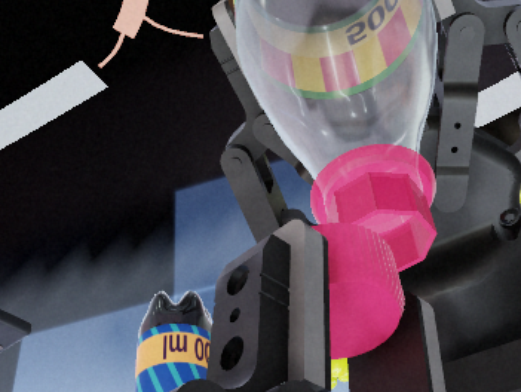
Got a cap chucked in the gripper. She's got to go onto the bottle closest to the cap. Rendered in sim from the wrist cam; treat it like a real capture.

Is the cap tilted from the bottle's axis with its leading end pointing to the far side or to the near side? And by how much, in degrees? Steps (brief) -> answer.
Leading end at (329, 270)
10 mm back along its center line: (335, 302)
If it were straight, that would be at (335, 304)
The difference has a component of 1.9 px to the near side
At about 2.57 px/mm, that's 1.9 / 2.57 = 0.7 mm
Its tail end leans asin(0.7 / 10) = 4° that way, so its leading end points to the far side
So: 4° to the far side
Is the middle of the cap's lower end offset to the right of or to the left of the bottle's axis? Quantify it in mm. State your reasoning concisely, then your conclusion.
Leading end at (329, 270), bottle at (384, 245)
Gap along the axis ≈ 4.2 mm
Pushed straight on, it lands at (327, 257)
Its miss has a component of 58.5 px left
Scale that way ≈ 4.21 px/mm
Offset = 58.5 / 4.21 = 13.9 mm
So: 13.9 mm left
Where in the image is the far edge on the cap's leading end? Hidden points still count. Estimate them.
(339, 309)
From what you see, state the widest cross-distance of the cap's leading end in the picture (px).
129
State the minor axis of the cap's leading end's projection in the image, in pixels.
87
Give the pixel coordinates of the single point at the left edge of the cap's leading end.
(266, 284)
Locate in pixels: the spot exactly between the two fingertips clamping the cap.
(338, 303)
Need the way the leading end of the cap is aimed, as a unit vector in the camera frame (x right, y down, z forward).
[-0.11, -0.76, 0.64]
